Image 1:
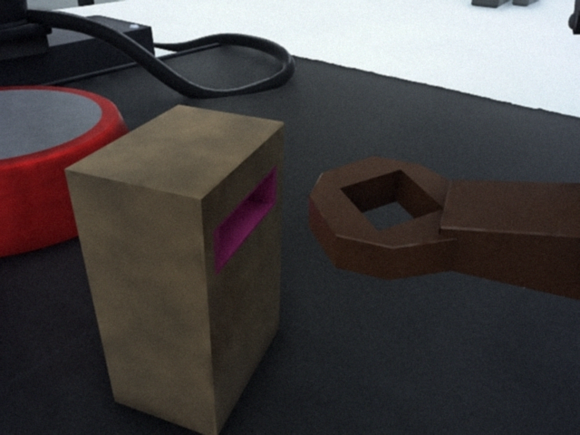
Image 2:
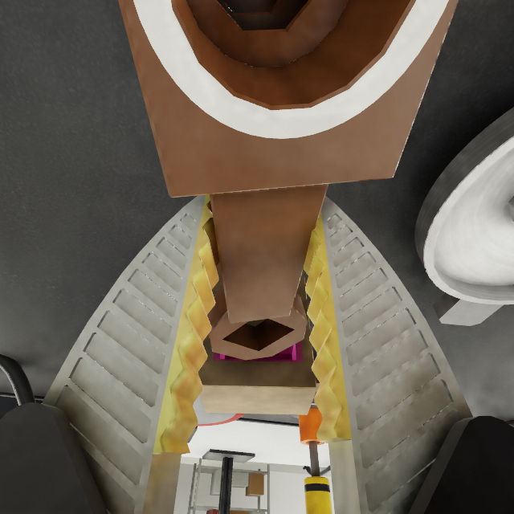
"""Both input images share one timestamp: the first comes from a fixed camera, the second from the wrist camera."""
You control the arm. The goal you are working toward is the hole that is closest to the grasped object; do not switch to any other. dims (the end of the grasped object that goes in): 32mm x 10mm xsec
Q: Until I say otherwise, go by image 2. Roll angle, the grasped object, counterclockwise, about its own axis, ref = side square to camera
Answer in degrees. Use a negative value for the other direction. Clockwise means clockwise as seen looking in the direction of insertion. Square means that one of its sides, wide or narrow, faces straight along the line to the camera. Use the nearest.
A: 8
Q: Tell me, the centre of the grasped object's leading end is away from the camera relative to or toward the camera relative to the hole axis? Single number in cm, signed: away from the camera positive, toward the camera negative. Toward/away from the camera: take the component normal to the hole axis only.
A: -0.84
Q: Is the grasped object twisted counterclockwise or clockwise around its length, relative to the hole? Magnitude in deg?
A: counterclockwise, 10°
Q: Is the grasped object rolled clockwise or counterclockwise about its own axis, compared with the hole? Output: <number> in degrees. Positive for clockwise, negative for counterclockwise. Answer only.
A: -10
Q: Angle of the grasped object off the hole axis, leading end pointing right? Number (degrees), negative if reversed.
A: 0
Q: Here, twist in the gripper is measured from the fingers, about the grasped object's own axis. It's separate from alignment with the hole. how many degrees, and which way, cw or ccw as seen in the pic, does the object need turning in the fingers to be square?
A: 10° cw
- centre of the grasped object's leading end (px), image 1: [315, 200]
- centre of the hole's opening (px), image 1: [248, 215]
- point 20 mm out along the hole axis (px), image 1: [321, 231]
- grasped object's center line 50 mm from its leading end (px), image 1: [534, 244]
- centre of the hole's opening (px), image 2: [258, 347]
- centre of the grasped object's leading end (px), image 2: [256, 346]
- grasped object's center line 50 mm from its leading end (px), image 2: [256, 256]
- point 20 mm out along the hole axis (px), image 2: [258, 323]
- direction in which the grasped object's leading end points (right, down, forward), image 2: [0.00, 0.68, 0.73]
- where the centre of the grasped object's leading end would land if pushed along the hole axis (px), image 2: [257, 366]
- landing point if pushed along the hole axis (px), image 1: [249, 186]
